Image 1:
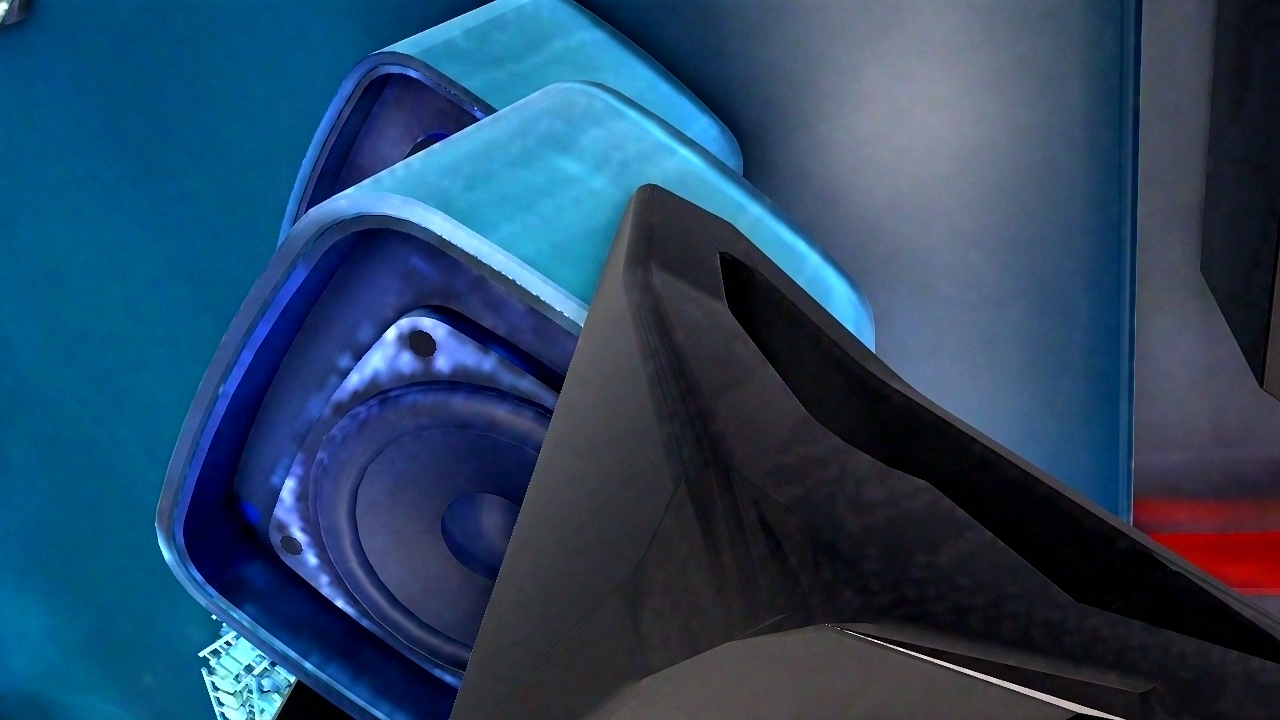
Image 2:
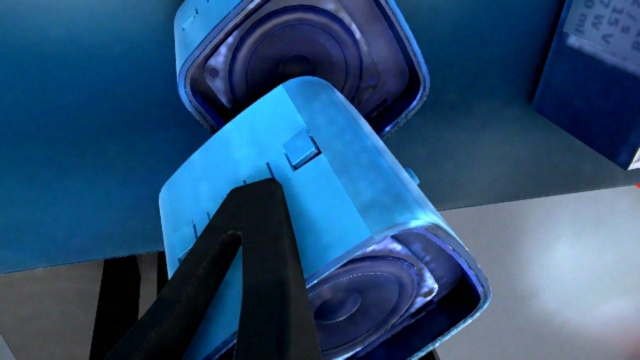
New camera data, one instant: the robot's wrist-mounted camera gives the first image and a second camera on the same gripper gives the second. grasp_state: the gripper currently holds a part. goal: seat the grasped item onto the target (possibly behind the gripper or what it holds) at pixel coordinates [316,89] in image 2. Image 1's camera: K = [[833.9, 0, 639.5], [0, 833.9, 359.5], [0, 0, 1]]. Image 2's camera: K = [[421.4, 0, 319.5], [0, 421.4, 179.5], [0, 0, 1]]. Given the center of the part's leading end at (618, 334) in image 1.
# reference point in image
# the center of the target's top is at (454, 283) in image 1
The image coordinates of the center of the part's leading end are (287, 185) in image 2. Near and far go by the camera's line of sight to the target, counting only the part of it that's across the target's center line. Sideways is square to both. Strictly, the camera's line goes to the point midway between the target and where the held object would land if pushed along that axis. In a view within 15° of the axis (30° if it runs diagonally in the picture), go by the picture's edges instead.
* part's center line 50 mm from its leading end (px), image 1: (518, 499)
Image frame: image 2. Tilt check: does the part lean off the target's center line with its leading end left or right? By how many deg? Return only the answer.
left, 2°
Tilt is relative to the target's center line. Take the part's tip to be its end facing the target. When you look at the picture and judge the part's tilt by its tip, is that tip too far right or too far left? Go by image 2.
The tip is too far left.
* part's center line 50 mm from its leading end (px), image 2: (338, 296)
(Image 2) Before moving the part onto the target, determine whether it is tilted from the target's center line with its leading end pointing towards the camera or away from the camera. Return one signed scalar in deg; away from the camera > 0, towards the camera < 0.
-7
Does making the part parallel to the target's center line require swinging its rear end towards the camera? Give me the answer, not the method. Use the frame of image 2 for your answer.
yes
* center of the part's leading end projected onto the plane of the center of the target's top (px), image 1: (629, 316)
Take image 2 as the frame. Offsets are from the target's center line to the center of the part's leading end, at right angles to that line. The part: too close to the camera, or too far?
Too far
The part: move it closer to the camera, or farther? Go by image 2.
Closer
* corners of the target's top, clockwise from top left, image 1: (370, 7), (710, 284), (518, 488), (252, 287)
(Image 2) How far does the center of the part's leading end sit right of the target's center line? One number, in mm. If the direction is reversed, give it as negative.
-24.7
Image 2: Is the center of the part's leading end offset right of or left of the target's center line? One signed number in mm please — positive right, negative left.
-24.7
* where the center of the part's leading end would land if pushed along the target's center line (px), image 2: (283, 175)
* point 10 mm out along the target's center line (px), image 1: (429, 308)
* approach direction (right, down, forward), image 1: [0.31, -0.53, 0.79]
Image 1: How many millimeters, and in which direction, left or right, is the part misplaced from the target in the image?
29.4 mm, right
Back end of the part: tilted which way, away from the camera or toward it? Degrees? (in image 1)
Toward the camera, 7°
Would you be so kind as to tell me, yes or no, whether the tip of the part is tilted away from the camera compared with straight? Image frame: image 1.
Yes
